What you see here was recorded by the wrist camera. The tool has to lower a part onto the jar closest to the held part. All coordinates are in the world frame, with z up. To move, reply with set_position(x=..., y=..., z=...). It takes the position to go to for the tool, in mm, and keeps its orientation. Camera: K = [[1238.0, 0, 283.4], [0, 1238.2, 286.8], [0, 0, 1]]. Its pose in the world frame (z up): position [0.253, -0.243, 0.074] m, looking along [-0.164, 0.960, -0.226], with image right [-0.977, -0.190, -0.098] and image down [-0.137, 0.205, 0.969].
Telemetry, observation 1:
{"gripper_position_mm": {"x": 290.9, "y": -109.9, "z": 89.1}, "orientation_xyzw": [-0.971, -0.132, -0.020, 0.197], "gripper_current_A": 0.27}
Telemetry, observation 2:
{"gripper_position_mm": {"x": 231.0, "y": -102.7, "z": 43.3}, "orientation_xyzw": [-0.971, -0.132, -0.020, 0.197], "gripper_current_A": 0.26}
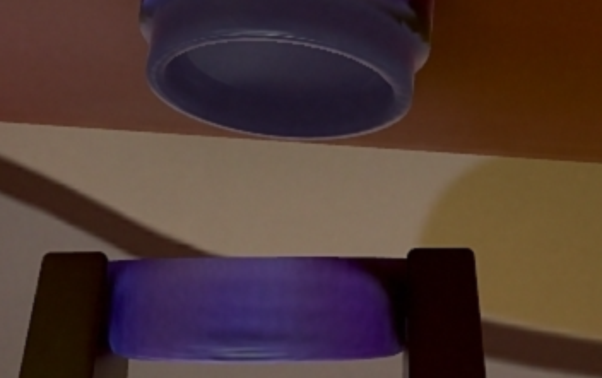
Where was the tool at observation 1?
{"x": 290.9, "y": -109.9, "z": 89.1}
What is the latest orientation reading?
[-0.971, -0.132, -0.020, 0.197]
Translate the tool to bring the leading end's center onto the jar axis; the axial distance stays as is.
set_position(x=231.5, y=-106.3, z=43.3)
